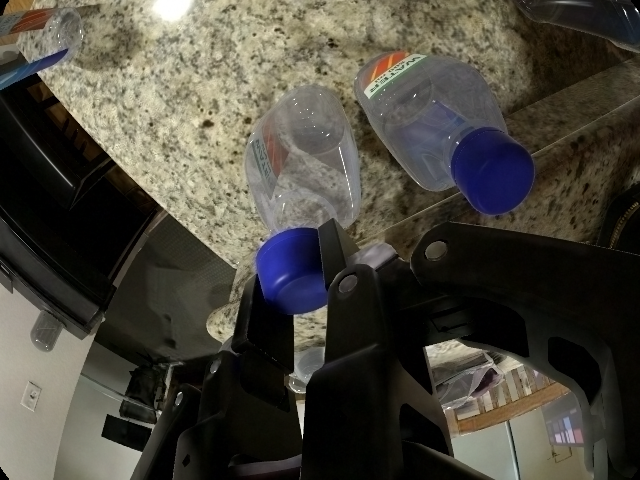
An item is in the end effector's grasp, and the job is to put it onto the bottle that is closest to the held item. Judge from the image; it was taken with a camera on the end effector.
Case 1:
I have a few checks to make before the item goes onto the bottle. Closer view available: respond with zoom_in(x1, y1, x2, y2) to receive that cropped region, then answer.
zoom_in(220, 190, 370, 340)
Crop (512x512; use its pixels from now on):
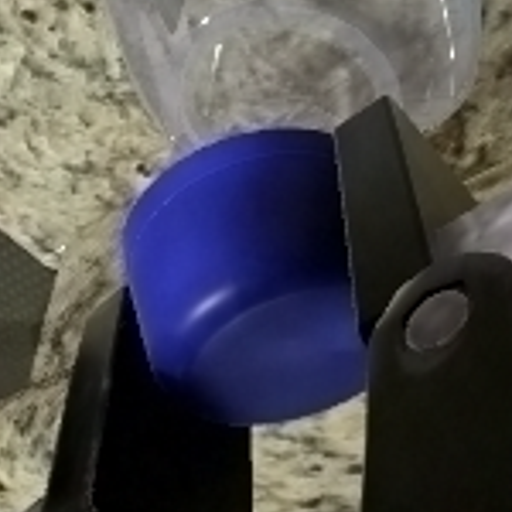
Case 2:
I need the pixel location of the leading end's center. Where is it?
(255, 227)
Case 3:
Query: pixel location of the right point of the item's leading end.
(382, 205)
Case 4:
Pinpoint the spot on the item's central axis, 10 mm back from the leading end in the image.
(280, 296)
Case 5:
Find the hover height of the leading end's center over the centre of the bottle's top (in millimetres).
7
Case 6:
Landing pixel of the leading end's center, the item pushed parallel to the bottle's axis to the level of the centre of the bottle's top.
(259, 186)
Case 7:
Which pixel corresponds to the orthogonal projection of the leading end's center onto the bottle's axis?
(268, 226)
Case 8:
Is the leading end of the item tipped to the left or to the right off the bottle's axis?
Left
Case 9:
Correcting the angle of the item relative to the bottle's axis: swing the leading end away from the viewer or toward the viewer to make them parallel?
Away
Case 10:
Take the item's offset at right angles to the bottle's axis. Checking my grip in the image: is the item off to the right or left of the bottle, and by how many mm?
Left, 1 mm
